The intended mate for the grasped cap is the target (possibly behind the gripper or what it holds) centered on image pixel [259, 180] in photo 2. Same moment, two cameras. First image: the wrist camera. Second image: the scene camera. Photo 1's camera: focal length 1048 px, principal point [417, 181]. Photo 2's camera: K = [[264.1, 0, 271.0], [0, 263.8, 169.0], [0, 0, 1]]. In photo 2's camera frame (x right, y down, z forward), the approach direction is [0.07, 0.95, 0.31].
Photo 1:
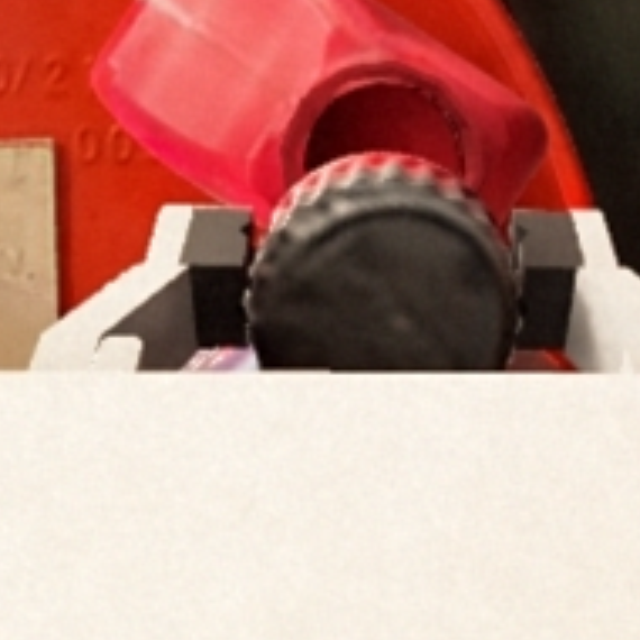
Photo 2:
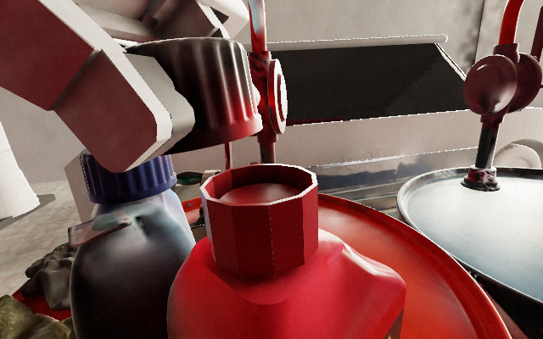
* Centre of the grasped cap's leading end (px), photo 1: [382, 280]
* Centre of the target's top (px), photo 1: [381, 162]
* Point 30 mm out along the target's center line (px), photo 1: [382, 164]
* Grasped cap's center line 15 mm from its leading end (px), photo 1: [383, 300]
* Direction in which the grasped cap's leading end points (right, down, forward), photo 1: [-0.04, -0.12, 0.99]
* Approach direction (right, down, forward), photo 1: [-0.04, -0.03, 1.00]
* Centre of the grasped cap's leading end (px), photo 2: [196, 138]
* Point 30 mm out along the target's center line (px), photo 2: [251, 86]
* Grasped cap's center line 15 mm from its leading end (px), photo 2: [185, 91]
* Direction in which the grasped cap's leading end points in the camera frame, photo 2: [0.15, 0.95, 0.29]
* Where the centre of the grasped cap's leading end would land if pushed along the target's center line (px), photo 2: [202, 179]
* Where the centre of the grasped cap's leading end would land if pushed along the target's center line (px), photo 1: [382, 270]

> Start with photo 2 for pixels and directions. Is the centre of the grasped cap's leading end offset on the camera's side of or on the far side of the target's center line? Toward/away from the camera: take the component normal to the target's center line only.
Far side

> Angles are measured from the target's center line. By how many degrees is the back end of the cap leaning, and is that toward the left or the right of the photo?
5°, toward the left.

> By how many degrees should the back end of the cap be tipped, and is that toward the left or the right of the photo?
5°, toward the right.

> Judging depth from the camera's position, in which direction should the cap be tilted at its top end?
Toward the camera's position

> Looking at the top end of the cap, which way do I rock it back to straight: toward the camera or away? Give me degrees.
Toward the camera, 2°

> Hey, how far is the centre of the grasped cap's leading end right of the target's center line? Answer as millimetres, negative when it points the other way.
-18.7

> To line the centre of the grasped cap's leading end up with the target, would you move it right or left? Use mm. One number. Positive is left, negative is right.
-18.7

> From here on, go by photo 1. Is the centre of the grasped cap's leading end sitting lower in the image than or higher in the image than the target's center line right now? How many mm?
20.3 mm lower

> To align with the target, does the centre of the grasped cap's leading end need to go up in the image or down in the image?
Up

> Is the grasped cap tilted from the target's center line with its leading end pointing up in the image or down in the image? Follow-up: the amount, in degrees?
5° up

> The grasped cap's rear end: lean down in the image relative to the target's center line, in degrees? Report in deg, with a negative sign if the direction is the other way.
5
